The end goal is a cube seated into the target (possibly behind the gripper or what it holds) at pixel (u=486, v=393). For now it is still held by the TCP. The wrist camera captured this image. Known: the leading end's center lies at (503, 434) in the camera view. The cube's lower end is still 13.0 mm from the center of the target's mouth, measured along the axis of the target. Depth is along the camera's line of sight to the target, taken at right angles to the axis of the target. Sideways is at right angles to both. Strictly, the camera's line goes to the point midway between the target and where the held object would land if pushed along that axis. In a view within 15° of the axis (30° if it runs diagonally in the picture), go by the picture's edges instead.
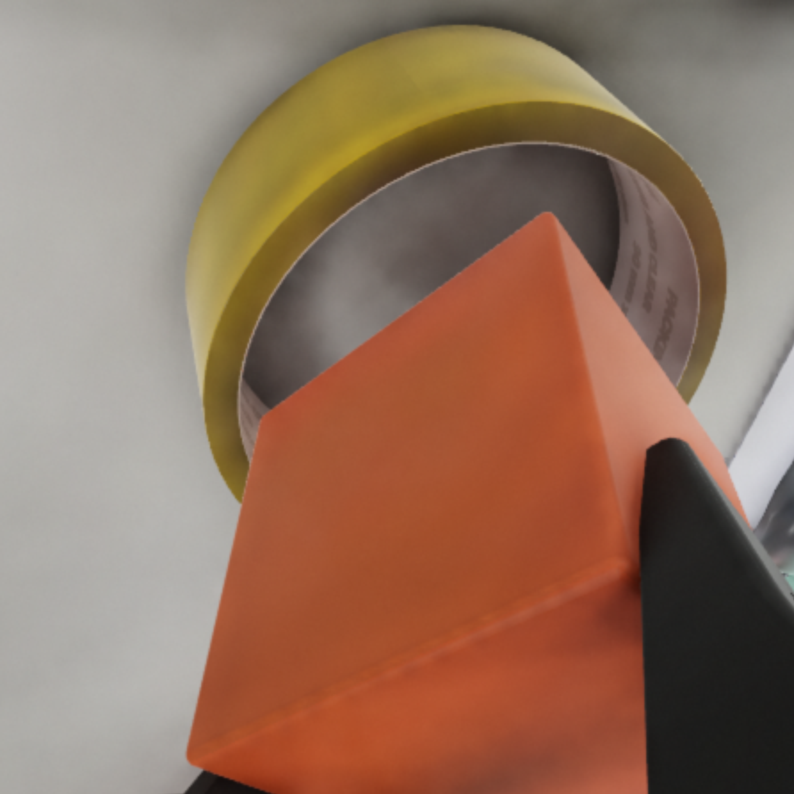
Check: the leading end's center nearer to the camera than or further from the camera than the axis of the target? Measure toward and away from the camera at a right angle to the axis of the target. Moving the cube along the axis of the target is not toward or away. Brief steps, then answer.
Leading end at (503, 434), target at (486, 393)
Gap along the axis ≈ 13.0 mm
Pushed straight in, it lands at (475, 381)
Its miss has a component of 16.3 px nearer to the camera
Scale that way ≈ 4.68 px/mm
Offset = 16.3 / 4.68 = 3.5 mm
Answer: nearer

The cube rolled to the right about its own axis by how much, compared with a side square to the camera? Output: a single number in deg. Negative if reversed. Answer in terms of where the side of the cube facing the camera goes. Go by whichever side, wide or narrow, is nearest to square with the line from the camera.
-31

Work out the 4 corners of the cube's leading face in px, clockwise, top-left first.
(257, 415), (548, 203), (728, 451), (476, 575)

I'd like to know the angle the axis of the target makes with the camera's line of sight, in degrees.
43 degrees

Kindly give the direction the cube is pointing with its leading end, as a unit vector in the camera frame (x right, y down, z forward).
[-0.05, -0.74, 0.67]

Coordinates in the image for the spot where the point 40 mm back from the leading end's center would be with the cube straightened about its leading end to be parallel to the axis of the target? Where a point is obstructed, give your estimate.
(627, 667)
